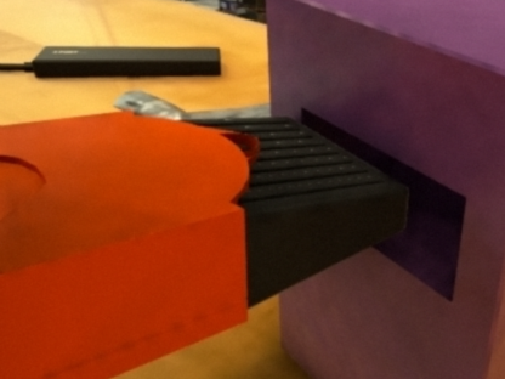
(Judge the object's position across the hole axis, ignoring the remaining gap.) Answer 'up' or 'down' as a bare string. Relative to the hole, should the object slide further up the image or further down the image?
down
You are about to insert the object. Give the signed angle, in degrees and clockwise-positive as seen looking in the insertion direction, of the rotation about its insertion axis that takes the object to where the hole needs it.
+2.0°
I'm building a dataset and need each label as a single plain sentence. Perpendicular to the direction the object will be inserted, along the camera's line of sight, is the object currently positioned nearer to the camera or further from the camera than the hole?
It is positioned further from the camera.
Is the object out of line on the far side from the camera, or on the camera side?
On the far side from the camera, 2.5 mm.
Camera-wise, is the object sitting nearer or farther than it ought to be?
farther
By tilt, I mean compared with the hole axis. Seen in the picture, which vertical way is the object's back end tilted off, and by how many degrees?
Up, 4.5°
